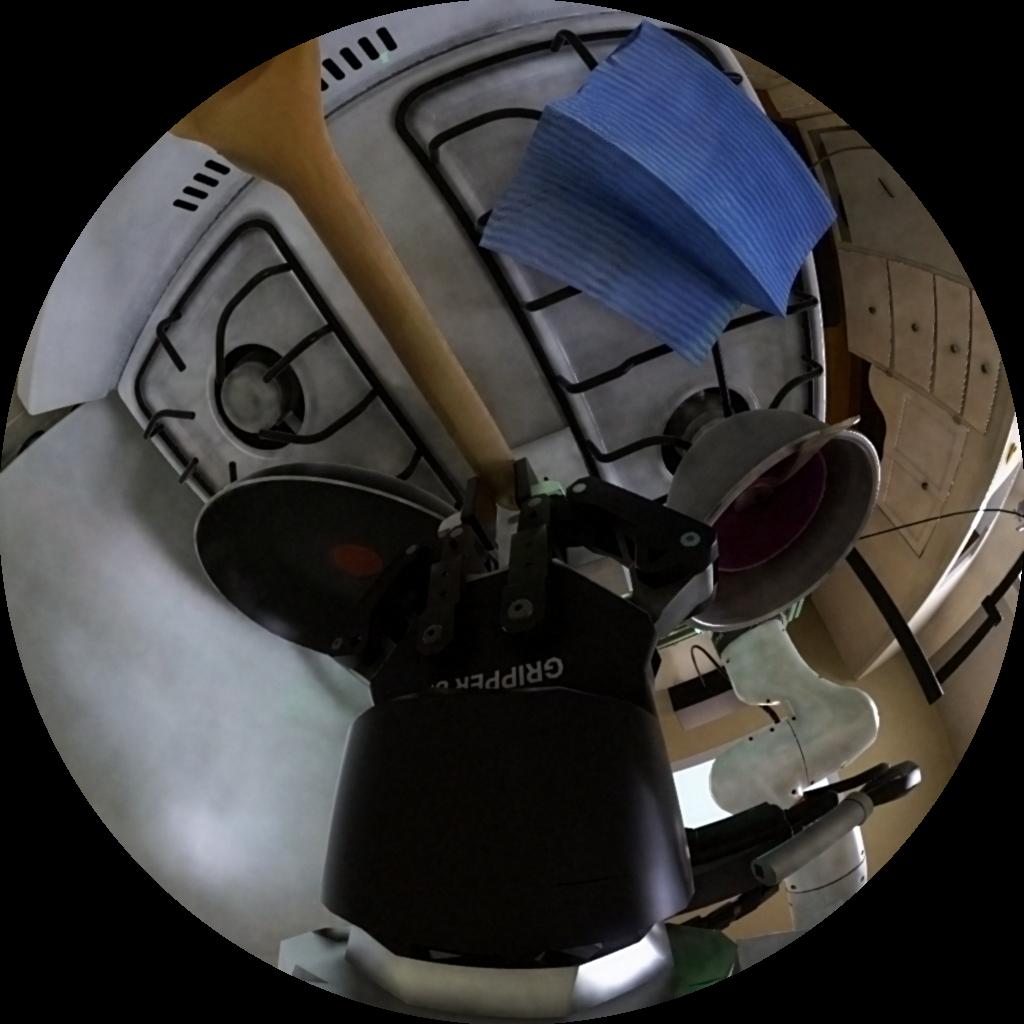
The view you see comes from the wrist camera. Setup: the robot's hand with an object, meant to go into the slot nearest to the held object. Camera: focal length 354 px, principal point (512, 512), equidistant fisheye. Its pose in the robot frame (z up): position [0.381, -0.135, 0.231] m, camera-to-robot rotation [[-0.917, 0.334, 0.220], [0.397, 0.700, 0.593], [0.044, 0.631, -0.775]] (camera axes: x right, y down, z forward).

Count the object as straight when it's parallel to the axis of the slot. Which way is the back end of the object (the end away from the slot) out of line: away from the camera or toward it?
Toward it
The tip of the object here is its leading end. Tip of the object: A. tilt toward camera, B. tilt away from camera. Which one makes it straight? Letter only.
A
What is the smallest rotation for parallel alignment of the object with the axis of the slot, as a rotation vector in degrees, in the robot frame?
[11, 0, 0]
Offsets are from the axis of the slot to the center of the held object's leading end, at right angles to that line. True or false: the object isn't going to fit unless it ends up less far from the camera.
False
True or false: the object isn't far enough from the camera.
True
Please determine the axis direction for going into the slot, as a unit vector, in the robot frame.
[0.00, 1.00, 0.00]
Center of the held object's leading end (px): (518, 506)
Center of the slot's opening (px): (524, 515)
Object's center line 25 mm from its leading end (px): (500, 477)
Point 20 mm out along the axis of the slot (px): (510, 489)
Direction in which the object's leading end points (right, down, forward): [0.38, 0.57, 0.73]
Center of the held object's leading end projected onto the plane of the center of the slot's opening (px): (524, 517)
